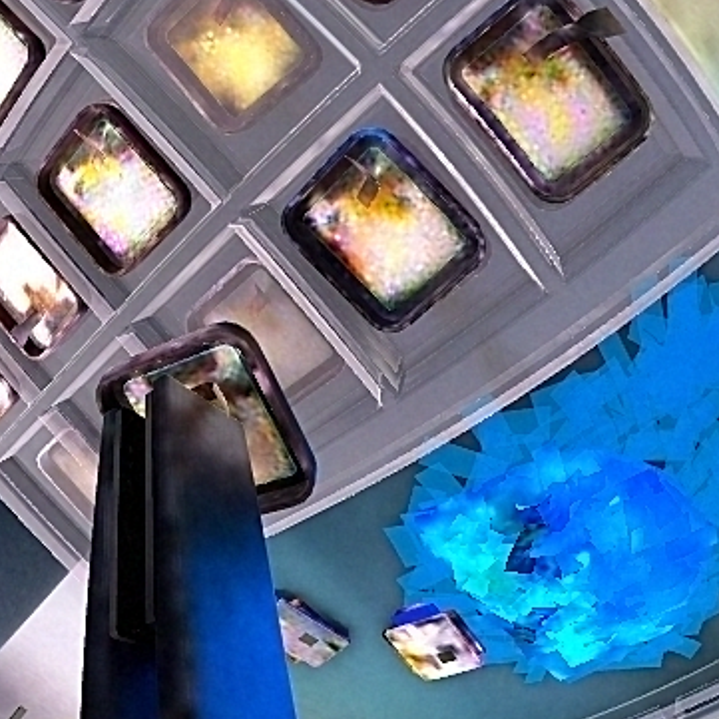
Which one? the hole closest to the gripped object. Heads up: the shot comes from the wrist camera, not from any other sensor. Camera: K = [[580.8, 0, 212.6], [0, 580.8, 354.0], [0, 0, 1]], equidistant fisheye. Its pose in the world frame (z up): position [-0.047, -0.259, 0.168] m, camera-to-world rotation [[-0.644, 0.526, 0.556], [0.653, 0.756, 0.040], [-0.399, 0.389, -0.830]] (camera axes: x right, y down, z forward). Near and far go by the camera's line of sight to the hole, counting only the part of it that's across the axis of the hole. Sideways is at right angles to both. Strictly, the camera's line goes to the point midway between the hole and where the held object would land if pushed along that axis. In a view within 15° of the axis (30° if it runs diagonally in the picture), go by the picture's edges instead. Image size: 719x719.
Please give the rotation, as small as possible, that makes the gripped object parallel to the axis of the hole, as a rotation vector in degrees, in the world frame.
[7, 6, 0]
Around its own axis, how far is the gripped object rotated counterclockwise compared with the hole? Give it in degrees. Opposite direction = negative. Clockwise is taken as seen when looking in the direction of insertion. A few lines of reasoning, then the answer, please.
Across its leading end, its midline runs from (166, 340) to (254, 495)
Matched to the hole, that would run from (143, 354) to (277, 485)
So it's rolled about 18° clockwise
Answer: -18
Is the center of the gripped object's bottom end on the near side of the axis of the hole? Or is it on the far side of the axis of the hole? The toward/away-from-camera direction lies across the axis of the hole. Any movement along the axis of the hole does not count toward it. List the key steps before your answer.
Leading end at (212, 423), hole at (246, 365)
Gap along the axis ≈ 35.0 mm
Pushed straight in, it lands at (262, 363)
Its miss has a component of 11.7 px to the near side
Scale that way ≈ 2.97 px/mm
Offset = 11.7 / 2.97 = 3.9 mm
Answer: Near side
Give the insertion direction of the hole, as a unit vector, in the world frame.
[0.00, 0.00, -1.00]
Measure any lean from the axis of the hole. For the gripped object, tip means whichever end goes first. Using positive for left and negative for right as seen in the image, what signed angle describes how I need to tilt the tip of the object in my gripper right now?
-9°
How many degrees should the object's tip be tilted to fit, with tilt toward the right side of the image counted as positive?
9°
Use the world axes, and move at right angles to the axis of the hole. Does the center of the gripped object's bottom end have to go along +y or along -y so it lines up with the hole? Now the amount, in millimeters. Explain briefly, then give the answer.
Move right ≈ -3.1 mm, along [-0.19, 0.98, 0.00]
Move to the far side ≈ 3.9 mm, along [0.98, 0.19, 0.00]
y: -3.1 × 0.98 + 3.9 × 0.19 = -2.3 mm
Answer: -y, 2.3 mm
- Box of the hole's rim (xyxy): [122, 222, 385, 483]
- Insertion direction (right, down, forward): [0.40, -0.39, 0.83]
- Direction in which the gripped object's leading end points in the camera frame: [0.24, -0.42, 0.87]
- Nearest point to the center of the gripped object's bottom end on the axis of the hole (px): (194, 424)
